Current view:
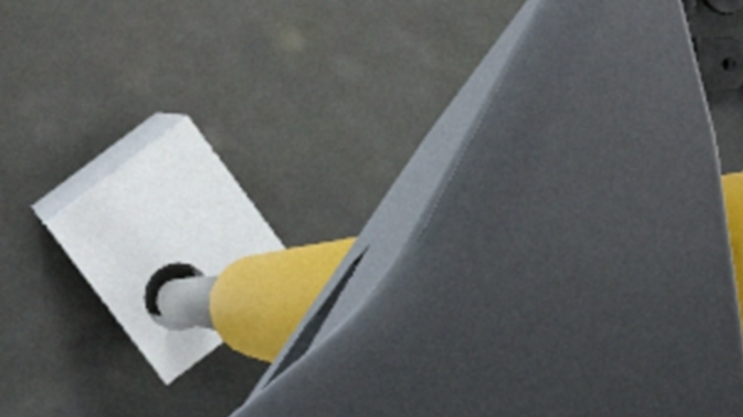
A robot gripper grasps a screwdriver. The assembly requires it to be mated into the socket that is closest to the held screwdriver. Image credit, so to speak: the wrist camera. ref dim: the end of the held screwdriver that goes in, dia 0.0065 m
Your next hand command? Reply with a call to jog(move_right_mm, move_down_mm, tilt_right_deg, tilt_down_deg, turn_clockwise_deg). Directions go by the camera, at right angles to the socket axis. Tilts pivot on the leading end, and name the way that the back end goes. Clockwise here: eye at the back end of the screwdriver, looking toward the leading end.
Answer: jog(0.2, -0.5, 3, 7, 0)

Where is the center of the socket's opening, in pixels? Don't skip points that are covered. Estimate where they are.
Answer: (178, 296)

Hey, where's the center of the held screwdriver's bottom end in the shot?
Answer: (177, 300)

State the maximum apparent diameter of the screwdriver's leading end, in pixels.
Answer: 43 px

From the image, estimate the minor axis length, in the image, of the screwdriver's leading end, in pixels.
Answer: 42 px

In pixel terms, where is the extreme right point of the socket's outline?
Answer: (212, 296)

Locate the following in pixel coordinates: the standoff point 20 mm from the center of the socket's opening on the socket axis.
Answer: (196, 313)

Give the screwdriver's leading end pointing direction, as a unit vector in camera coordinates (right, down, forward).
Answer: [-0.10, 0.08, 0.99]

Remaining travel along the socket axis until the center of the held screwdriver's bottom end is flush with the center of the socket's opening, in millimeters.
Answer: Hard to tell from nearly end-on: roughly 0 to 9 mm. A look from the side would settle it.

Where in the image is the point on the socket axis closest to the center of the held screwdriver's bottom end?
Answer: (179, 297)

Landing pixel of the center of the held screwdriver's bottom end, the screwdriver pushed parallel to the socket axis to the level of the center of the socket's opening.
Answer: (176, 299)

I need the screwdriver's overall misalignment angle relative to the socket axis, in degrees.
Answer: 7 deg

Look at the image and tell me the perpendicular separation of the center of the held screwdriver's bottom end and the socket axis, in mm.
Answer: 1 mm
